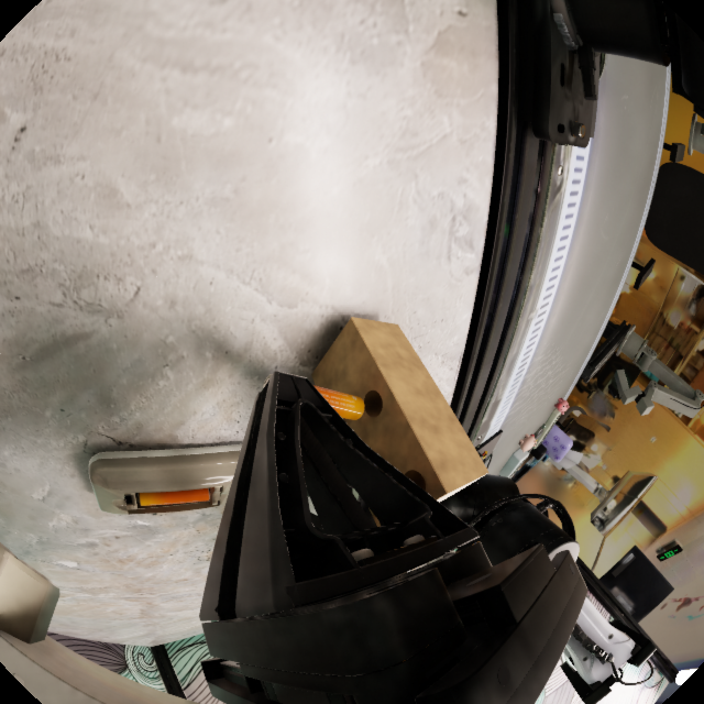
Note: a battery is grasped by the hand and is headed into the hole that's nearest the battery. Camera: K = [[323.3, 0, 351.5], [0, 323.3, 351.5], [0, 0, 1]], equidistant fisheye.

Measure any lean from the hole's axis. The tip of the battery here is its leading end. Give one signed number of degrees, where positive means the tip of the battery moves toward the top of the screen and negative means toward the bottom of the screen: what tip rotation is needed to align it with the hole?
12.4

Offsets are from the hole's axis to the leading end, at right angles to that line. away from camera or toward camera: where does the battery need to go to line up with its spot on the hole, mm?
toward camera, 3.6 mm

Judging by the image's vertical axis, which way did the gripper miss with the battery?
Down
